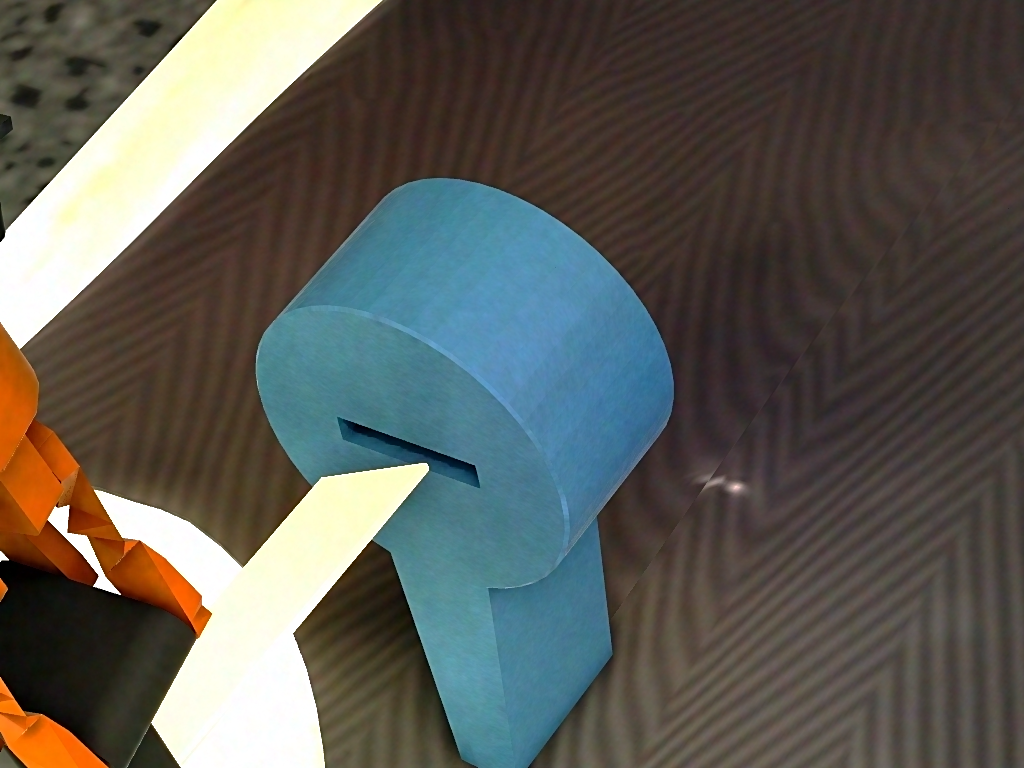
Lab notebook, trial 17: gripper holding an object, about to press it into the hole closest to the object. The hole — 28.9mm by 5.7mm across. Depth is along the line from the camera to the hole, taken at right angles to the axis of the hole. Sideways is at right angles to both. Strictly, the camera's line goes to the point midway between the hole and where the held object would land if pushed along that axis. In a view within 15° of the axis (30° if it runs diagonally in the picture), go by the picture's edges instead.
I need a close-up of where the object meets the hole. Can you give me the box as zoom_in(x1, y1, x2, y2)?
zoom_in(40, 148, 660, 768)
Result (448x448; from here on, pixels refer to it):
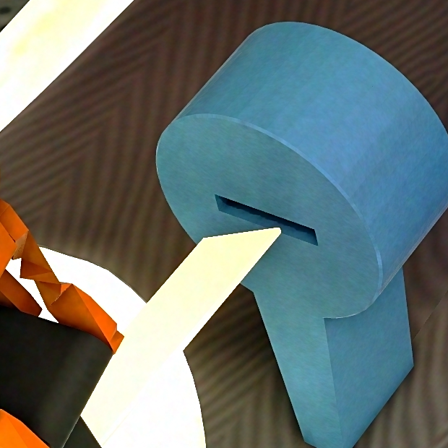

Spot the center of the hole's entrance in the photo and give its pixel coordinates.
[266, 219]

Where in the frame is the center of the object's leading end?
[242, 234]

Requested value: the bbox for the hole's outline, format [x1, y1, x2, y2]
[214, 193, 318, 246]

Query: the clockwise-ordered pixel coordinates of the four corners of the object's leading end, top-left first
[204, 237], [278, 226], [281, 232], [207, 242]

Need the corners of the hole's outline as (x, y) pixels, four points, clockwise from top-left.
[214, 193], [314, 229], [318, 246], [218, 210]

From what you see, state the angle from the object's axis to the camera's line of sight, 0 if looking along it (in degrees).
52

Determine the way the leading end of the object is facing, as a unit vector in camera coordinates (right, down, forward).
[0.49, -0.59, 0.65]

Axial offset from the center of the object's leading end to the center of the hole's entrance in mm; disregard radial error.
5.1 mm

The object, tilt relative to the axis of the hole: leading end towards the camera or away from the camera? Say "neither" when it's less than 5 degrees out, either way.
away

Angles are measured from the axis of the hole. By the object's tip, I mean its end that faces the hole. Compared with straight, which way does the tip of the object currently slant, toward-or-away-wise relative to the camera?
Away from the camera

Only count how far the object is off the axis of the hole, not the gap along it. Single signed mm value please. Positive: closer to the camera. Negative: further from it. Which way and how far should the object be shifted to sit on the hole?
3.7

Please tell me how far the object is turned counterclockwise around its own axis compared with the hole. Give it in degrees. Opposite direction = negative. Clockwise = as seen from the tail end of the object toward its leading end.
26

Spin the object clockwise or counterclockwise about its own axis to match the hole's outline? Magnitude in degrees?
26 degrees clockwise

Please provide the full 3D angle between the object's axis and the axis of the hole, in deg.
7
